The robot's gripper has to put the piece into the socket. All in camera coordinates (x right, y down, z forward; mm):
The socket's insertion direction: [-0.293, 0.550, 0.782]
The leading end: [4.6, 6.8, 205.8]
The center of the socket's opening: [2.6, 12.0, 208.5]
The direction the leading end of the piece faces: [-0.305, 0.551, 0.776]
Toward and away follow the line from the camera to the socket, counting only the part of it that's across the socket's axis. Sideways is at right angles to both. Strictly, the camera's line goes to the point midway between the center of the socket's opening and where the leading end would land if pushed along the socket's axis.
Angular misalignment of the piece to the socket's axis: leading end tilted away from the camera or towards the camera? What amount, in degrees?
towards, 1 degree
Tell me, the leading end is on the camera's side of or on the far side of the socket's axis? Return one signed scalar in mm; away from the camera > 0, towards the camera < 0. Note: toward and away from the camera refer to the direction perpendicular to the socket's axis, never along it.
2.6
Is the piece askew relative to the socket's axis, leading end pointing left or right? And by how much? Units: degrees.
left, 1 degree
